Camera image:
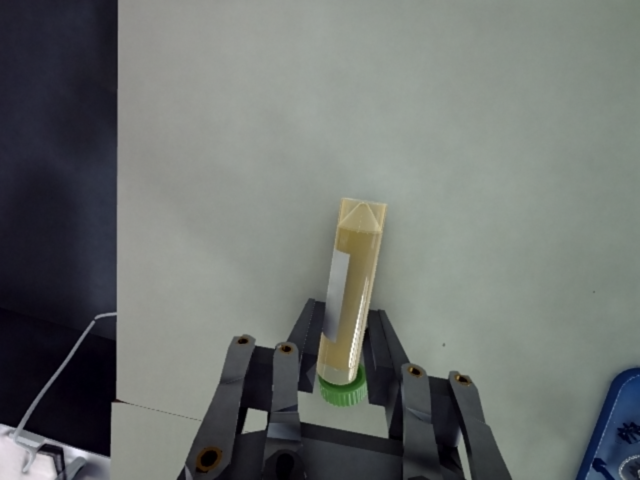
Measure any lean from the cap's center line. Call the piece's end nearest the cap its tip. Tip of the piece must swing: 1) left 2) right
2

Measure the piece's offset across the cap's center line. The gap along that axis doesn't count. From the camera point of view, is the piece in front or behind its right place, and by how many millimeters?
In front, 3.9 mm

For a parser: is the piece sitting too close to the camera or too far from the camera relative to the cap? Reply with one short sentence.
It is too close to the camera.

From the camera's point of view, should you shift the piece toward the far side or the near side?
The far side

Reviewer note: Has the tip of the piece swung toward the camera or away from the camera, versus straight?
The tip has swung 1.8° away from the camera.

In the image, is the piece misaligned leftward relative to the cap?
Yes

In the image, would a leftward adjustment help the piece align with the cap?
No

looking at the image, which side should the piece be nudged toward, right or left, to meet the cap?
right
